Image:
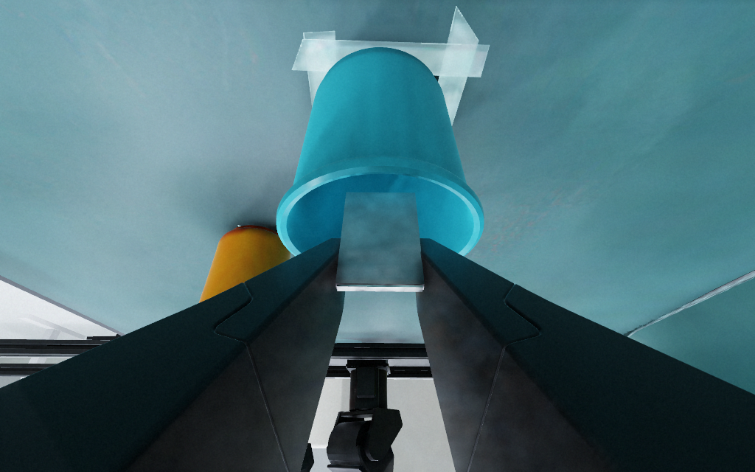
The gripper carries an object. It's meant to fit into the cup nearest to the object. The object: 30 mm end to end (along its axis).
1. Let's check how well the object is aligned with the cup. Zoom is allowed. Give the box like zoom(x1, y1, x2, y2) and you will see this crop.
zoom(230, 0, 670, 440)
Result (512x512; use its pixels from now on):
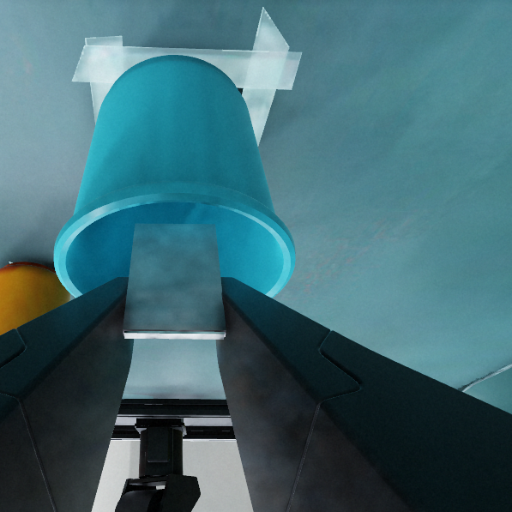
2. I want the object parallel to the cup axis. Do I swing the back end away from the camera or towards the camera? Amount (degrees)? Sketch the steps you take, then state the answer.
If it were straight, the object would be seen about 56° from end-on
It's seen about 45° from end-on
Its back end leans 56 - 45 = 11° towards the camera, so its leading end points away from the camera
Answer: Away, 11°
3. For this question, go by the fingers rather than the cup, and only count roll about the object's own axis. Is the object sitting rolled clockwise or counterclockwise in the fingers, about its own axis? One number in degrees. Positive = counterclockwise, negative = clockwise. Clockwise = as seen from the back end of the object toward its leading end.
-1
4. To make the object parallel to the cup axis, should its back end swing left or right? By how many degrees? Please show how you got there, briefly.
Leading end at [174, 263]
30 mm back along its center line: [173, 368]
If it were straight, that would be at [175, 379]
The difference has a component of 1.4 px left
At about 4.77 px/mm, that's 1.4 / 4.77 = 0.3 mm
Its back end leans asin(0.3 / 30) = 1° that way, so its leading end points right
Answer: Right, 1°
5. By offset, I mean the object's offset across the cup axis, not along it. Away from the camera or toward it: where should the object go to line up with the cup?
Away from it
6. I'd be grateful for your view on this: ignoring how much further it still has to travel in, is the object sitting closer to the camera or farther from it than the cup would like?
closer
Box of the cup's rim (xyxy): [64, 204, 285, 323]
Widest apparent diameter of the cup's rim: 222 px
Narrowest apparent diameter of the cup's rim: 119 px
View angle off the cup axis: 58°
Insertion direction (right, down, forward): [0.00, -0.84, 0.54]
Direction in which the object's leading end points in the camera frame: [0.01, -0.73, 0.68]
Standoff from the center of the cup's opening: 3.9 mm
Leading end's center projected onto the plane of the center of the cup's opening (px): [174, 251]
